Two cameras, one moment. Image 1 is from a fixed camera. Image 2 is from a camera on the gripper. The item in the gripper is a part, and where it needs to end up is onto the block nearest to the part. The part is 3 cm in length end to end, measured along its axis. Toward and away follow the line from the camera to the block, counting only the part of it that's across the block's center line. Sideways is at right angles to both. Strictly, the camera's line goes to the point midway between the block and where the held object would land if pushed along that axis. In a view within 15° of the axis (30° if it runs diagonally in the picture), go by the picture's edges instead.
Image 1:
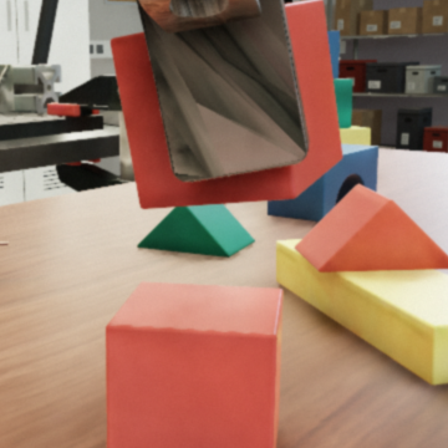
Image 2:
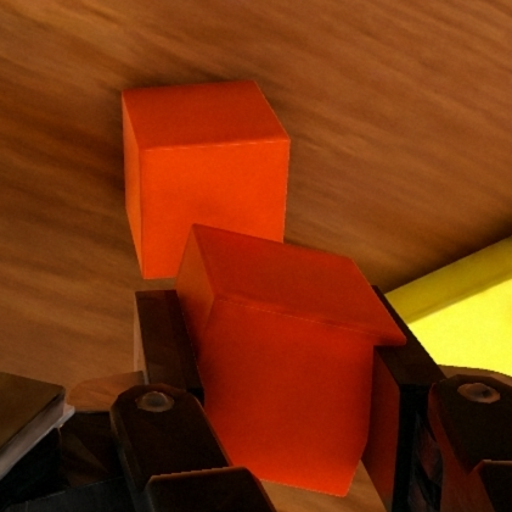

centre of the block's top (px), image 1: [200, 304]
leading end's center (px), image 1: [245, 184]
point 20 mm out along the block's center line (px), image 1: [200, 200]
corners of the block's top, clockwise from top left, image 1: [139, 280], [283, 287], [277, 335], [104, 325]
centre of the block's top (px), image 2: [213, 211]
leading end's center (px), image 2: [249, 311]
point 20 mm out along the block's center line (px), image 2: [235, 266]
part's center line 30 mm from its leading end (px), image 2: [283, 400]
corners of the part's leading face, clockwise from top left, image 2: [191, 221], [353, 257], [303, 397], [149, 364]
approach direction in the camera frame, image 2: [-0.04, -0.48, 0.87]
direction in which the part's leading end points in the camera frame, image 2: [0.03, -0.34, 0.94]
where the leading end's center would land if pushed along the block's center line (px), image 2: [223, 245]
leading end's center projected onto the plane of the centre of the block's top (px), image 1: [243, 303]

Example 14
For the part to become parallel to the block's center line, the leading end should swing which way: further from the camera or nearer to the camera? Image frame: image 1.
nearer

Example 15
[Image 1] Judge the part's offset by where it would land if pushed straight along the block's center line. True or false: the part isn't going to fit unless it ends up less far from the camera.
True

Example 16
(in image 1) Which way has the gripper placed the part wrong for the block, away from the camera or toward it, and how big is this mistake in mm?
Away from the camera, 1.2 mm.

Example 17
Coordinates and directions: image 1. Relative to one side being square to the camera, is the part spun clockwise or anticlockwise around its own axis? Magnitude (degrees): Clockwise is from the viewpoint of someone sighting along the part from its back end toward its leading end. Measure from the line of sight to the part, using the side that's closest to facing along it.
clockwise, 23°

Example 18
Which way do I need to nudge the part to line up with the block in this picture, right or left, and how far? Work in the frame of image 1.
Left, 8.1 mm

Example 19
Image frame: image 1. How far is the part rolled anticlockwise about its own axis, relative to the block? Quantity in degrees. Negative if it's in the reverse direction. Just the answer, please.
-17

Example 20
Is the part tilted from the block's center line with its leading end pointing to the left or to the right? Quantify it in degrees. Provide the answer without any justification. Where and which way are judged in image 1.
right, 10°

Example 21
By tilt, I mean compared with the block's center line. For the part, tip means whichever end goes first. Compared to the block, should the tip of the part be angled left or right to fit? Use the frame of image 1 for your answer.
Left.
